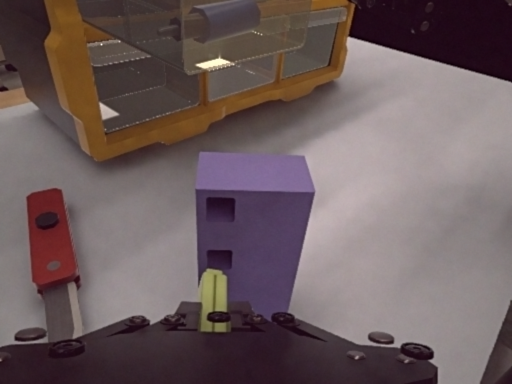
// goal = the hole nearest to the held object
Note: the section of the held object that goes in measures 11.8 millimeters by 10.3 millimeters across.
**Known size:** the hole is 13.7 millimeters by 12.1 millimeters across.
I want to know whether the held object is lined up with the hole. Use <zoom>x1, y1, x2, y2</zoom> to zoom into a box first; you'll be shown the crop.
<zoom>120, 190, 270, 340</zoom>
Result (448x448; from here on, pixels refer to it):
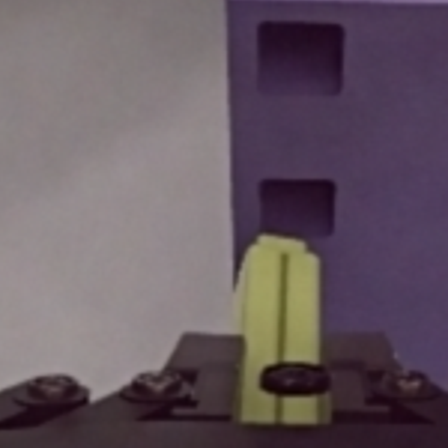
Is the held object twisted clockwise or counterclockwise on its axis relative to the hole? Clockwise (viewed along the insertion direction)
Clockwise
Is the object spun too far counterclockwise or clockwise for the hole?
Clockwise
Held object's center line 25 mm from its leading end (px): [268, 406]
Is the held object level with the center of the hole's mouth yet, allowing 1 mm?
No
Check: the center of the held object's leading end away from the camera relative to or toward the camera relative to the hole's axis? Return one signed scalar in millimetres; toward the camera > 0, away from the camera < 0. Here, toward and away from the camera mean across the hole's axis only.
+3.7
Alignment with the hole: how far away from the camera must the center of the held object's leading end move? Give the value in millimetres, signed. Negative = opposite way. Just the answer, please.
+3.7
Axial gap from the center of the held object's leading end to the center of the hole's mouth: 12.7 mm
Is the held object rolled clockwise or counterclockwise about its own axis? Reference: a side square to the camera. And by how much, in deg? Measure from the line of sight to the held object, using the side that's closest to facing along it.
Clockwise, 11°
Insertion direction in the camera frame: [-0.06, -0.61, 0.79]
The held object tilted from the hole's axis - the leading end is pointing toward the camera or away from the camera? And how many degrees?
Away, 3°
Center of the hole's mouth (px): [296, 209]
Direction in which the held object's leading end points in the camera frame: [-0.06, -0.57, 0.82]
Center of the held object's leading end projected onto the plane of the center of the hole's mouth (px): [278, 192]
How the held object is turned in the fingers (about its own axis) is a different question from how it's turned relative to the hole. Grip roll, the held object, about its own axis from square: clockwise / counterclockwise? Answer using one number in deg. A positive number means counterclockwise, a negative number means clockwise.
-12
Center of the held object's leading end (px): [275, 257]
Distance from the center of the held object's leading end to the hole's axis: 4.7 mm
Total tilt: 3°
